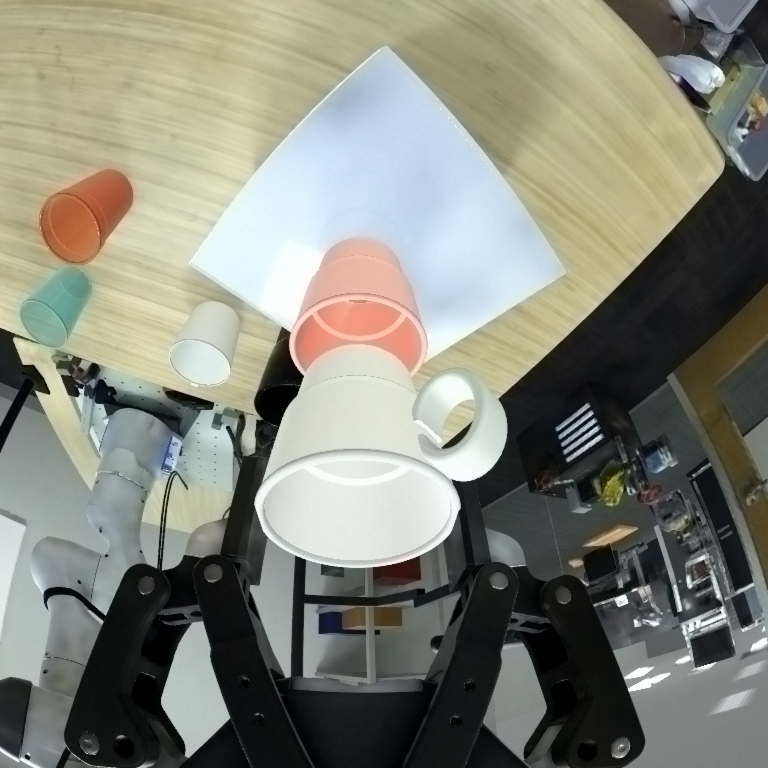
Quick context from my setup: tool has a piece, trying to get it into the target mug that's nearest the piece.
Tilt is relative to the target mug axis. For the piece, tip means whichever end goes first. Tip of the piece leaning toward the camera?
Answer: No

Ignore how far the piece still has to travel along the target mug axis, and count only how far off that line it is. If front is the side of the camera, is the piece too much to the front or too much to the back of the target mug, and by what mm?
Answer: Too much to the back, 4.7 mm.

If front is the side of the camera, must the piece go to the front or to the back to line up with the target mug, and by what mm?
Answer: To the front, 4.7 mm.

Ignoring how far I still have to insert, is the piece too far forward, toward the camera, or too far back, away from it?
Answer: It's too far back.
